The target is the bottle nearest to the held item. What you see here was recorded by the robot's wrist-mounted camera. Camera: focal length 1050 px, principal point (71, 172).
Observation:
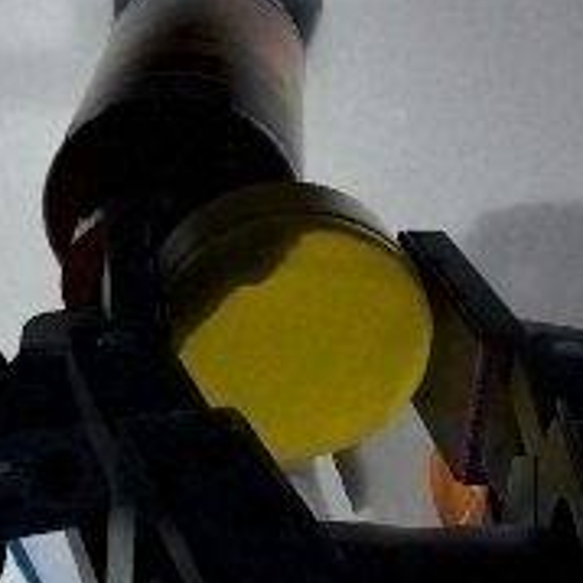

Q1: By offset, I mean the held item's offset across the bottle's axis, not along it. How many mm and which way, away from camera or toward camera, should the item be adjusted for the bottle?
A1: 9.7 mm away from the camera.
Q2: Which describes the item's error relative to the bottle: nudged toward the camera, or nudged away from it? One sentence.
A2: It's nudged toward the camera.
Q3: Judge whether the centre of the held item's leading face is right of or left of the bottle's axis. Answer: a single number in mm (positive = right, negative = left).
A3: 19.1
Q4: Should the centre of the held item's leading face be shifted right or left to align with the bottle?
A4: Left
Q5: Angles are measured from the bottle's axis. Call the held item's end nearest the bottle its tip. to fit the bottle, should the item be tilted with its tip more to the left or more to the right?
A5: right
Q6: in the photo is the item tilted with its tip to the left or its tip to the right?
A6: left
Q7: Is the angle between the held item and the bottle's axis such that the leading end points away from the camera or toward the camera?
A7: Away
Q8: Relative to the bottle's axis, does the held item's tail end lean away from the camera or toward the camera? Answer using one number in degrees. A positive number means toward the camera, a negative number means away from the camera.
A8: 4.2
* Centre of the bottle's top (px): (154, 294)
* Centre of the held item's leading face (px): (275, 298)
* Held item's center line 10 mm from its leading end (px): (287, 334)
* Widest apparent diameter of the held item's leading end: 263 px
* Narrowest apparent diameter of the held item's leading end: 220 px
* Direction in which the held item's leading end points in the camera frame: [0.00, -0.41, 0.91]
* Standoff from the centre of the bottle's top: 10.3 mm
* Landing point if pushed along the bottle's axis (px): (276, 262)
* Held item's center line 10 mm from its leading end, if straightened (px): (273, 337)
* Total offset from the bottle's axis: 21.4 mm
